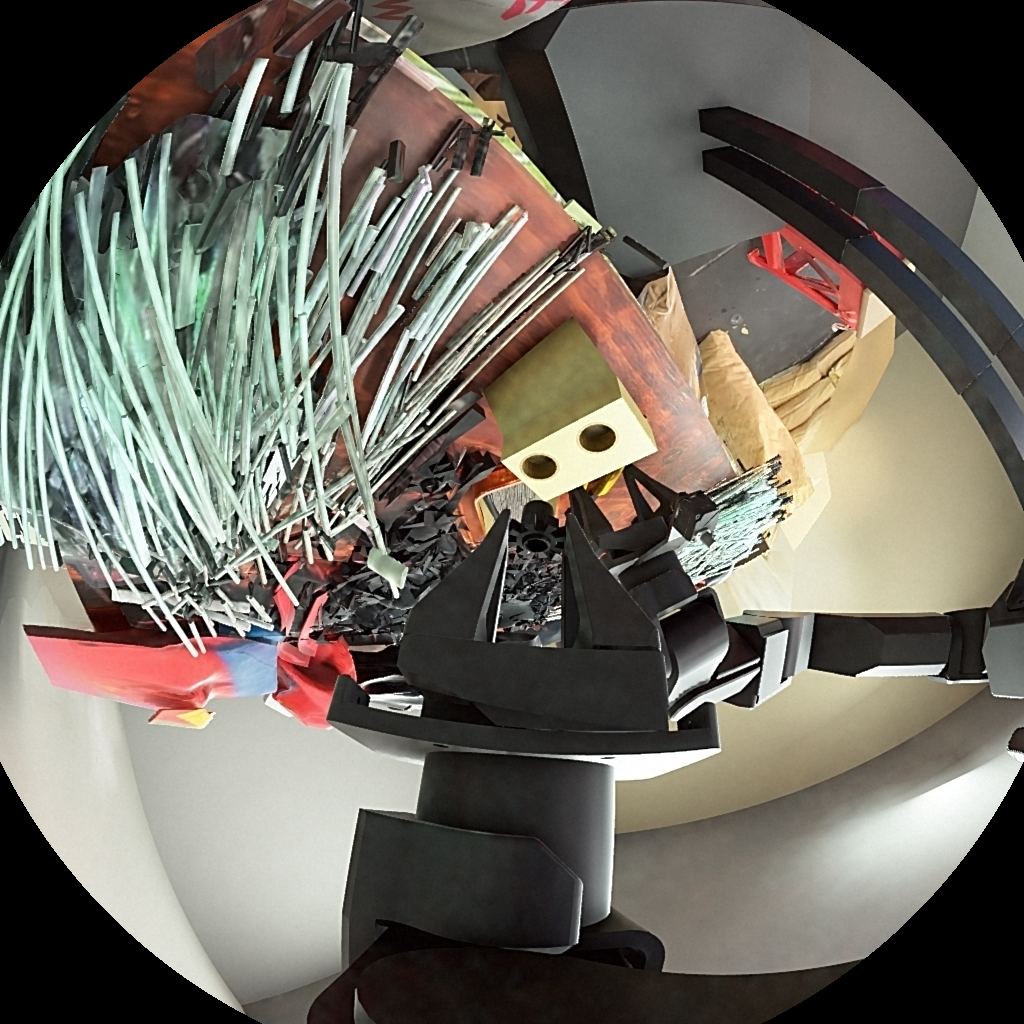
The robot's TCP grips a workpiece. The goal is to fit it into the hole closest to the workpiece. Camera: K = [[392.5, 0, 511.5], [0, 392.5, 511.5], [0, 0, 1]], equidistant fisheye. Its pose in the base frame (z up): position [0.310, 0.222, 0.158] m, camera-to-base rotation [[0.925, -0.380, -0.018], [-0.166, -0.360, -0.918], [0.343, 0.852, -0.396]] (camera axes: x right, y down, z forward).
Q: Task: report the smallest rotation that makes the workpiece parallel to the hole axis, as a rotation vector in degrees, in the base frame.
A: [0, 1, 0]
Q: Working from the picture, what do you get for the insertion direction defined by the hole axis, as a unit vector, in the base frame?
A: [0.35, -0.30, -0.89]
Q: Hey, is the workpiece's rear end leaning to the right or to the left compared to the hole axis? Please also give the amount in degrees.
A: 1° left
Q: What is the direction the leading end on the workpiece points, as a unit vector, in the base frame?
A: [0.37, -0.31, -0.88]
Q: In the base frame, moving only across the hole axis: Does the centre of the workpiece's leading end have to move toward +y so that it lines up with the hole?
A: No
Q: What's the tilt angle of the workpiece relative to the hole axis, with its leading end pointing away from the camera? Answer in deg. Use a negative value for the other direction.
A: 0
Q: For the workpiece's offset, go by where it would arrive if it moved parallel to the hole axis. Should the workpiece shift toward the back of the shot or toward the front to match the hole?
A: Toward the back
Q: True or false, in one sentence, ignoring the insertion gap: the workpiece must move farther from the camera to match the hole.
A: True, it must move farther from the camera.
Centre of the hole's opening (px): (539, 467)
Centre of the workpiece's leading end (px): (538, 508)
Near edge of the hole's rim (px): (539, 454)
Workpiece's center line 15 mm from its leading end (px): (536, 536)
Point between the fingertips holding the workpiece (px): (537, 521)
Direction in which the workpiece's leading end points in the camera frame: [0.09, -0.78, 0.62]
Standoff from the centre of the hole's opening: 34.3 mm
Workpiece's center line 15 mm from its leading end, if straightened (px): (537, 536)
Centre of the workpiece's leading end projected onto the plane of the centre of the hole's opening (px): (539, 455)
